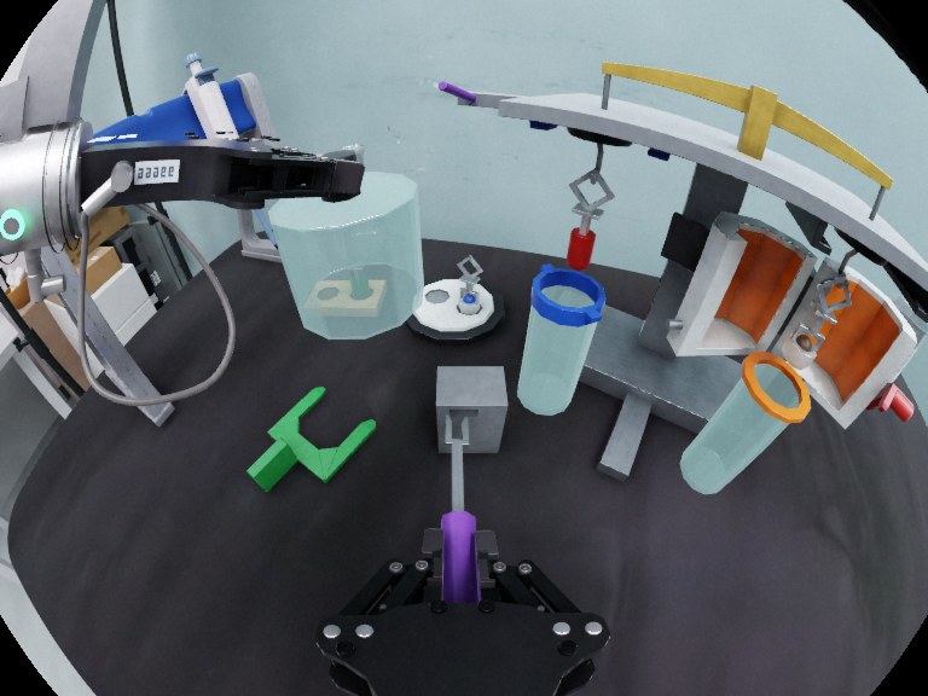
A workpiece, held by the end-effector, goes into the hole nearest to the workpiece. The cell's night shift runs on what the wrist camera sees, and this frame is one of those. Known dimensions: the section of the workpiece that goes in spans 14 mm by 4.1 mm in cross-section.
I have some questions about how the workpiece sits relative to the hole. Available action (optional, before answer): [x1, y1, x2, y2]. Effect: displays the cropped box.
[400, 390, 530, 520]
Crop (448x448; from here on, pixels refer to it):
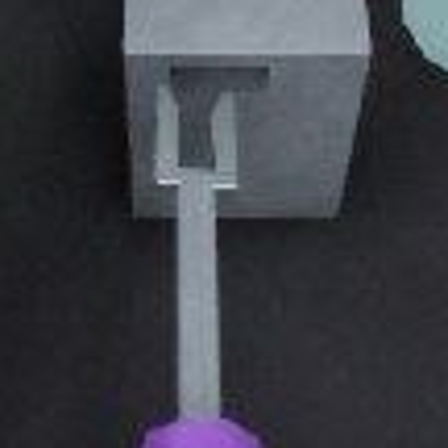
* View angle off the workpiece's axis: 47 deg
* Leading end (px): (193, 95)
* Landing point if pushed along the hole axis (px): (193, 74)
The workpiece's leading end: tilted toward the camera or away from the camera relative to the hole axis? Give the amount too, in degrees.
8 deg away
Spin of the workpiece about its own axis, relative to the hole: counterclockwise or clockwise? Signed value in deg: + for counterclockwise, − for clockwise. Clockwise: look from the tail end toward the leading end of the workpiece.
-8
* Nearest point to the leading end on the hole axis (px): (219, 100)
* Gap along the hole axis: 4.7 mm
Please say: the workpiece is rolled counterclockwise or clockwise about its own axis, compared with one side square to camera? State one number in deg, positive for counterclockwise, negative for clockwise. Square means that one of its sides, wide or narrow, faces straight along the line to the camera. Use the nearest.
-8
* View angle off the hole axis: 55 deg
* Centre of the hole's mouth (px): (219, 78)
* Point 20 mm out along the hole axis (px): (221, 173)
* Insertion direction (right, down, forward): [-0.02, -0.70, 0.71]
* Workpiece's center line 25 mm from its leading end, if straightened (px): (194, 218)
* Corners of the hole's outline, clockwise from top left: (169, 65), (270, 65), (267, 91), (170, 91)
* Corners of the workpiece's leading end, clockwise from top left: (156, 84), (234, 91), (230, 106), (153, 99)
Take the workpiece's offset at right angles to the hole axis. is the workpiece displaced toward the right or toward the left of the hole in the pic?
toward the left
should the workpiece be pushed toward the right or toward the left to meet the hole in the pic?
toward the right
